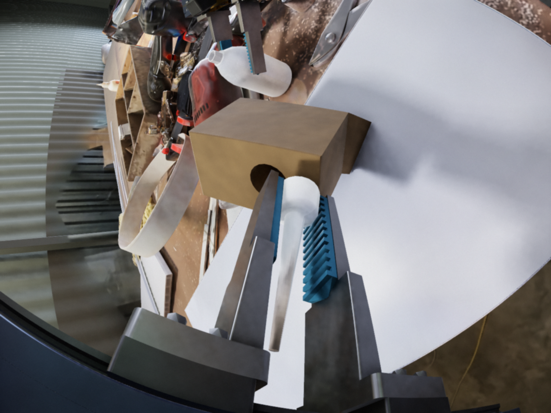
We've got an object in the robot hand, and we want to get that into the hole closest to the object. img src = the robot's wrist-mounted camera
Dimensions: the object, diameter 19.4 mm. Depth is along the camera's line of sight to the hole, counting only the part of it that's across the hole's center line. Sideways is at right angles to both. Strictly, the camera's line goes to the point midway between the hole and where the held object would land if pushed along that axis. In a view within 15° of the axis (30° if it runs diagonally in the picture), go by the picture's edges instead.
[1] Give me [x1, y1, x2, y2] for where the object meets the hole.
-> [110, 70, 390, 350]
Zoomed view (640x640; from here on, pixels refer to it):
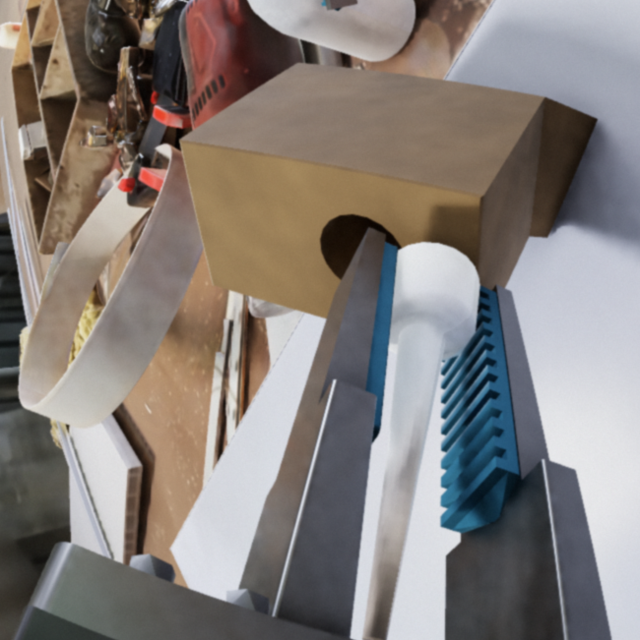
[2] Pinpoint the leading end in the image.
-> (430, 280)
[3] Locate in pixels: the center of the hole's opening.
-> (362, 255)
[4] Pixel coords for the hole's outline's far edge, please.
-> (344, 283)
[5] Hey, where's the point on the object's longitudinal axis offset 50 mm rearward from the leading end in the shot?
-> (396, 508)
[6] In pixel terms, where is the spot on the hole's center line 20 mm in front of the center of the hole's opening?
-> (317, 311)
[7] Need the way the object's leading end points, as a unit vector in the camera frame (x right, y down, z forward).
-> [0.15, -0.70, 0.70]
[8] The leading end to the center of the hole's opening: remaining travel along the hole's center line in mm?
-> 7.3 mm
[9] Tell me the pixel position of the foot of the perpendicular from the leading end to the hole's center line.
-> (347, 274)
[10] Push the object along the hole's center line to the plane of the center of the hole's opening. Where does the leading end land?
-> (443, 259)
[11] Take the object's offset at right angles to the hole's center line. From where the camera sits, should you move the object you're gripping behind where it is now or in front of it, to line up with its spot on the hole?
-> Behind
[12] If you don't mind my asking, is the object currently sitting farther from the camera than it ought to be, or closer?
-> closer
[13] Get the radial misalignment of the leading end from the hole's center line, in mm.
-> 19.2 mm
